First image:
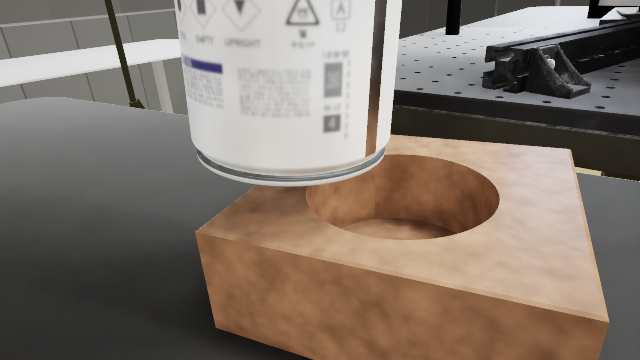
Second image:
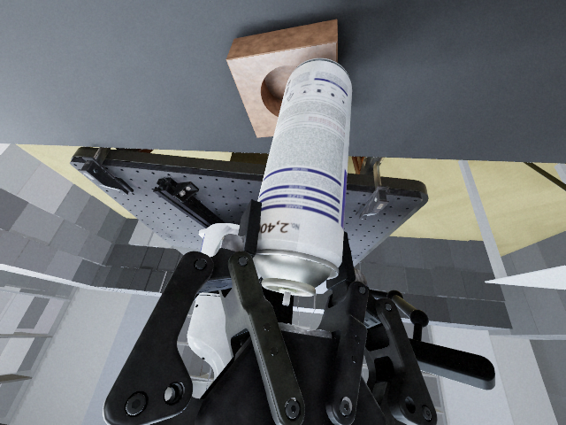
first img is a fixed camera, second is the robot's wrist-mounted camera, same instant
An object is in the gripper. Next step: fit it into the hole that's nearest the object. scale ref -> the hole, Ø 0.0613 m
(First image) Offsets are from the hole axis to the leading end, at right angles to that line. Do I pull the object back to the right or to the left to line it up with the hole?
right
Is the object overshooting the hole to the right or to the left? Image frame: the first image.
left
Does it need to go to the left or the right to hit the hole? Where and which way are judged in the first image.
right
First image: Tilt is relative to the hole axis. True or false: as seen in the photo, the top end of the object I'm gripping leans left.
False
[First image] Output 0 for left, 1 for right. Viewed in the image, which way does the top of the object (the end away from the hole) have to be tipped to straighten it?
0
